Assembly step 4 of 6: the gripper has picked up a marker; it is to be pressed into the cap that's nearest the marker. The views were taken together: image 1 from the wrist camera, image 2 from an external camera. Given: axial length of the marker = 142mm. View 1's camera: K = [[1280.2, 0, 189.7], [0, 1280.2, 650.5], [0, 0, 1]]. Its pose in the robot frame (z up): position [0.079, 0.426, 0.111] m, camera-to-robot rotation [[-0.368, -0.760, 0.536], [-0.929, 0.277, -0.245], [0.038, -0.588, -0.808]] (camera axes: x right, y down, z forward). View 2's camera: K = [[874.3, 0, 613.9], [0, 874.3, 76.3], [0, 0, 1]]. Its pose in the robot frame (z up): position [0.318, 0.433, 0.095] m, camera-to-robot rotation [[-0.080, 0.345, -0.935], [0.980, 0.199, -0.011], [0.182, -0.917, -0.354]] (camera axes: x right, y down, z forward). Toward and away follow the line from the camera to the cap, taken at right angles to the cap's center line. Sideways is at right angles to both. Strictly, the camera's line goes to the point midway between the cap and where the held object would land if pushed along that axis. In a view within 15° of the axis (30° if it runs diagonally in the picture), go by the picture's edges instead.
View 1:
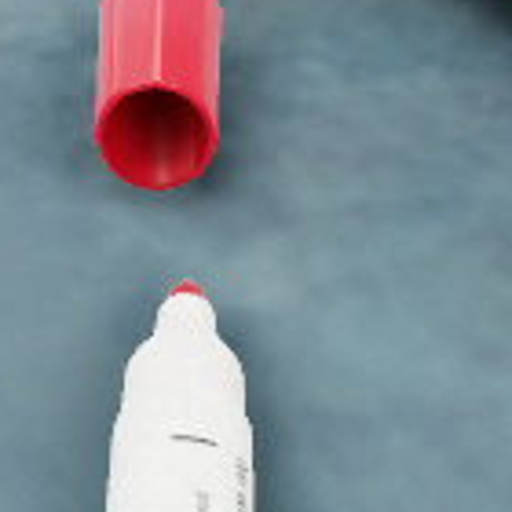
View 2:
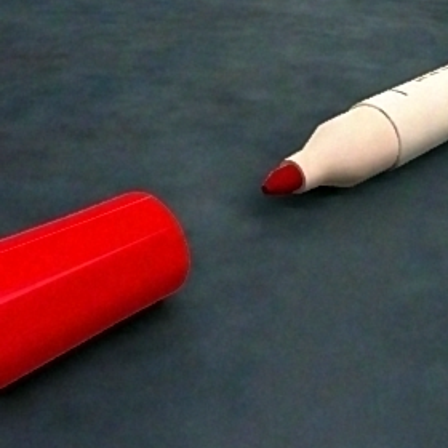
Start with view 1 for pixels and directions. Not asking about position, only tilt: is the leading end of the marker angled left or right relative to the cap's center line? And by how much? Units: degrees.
Right, 1°
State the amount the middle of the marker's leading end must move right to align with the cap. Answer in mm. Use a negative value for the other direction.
-4.2
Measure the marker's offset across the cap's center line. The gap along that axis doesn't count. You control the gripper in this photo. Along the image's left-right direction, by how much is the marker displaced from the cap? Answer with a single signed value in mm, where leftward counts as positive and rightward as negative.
-4.2 mm
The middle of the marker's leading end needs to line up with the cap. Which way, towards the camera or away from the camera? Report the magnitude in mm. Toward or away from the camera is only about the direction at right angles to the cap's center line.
Towards, 3.3 mm
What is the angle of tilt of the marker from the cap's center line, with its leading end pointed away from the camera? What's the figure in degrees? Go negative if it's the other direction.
2
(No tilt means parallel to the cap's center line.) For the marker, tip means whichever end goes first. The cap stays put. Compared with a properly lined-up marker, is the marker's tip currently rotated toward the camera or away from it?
The tip is rotated 2° away from the camera.
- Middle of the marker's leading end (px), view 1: [187, 285]
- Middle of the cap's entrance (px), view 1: [155, 138]
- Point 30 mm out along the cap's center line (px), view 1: [150, 291]
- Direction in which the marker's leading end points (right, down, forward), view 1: [0.02, -0.79, 0.62]
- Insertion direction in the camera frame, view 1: [0.01, -0.81, 0.59]
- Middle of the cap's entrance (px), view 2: [152, 242]
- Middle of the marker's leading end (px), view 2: [265, 189]
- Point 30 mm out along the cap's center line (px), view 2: [309, 170]
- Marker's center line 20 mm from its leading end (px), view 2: [349, 149]
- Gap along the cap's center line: 24.4 mm
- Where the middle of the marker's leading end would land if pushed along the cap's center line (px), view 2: [132, 250]
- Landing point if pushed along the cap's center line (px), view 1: [188, 163]
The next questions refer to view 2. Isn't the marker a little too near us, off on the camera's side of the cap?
No
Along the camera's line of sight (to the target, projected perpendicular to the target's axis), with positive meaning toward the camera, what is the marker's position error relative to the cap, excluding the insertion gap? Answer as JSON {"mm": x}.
{"mm": -5.4}
